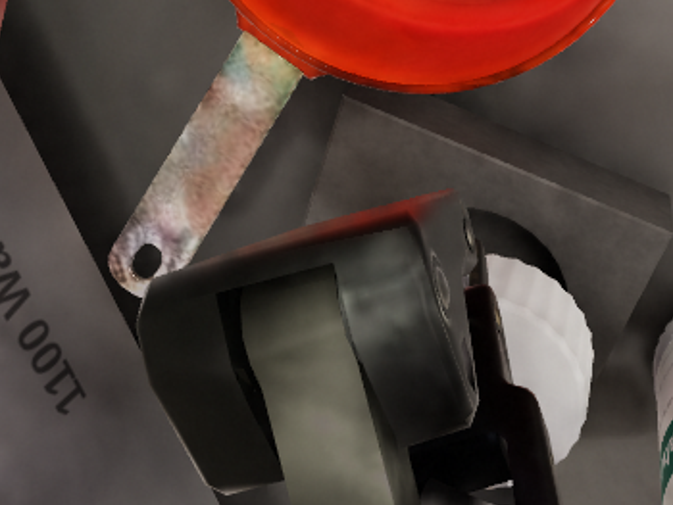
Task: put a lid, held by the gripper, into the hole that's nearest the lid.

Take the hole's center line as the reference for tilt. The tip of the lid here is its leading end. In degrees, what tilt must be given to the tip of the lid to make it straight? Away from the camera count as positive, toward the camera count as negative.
-3.3°
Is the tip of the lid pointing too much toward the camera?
No
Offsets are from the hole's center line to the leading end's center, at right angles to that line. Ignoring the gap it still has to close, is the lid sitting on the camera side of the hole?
No
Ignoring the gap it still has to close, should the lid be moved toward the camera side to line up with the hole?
Yes
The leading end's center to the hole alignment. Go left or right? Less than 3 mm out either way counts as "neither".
left
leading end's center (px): [488, 348]
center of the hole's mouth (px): [468, 298]
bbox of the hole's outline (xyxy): [371, 207, 567, 383]
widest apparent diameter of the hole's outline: 202 px
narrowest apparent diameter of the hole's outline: 170 px
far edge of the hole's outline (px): [442, 376]
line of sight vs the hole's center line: 34.5 degrees
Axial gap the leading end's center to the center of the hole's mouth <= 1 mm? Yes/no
no
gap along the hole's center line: 12.0 mm
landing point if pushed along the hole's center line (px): [497, 320]
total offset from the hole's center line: 9.7 mm
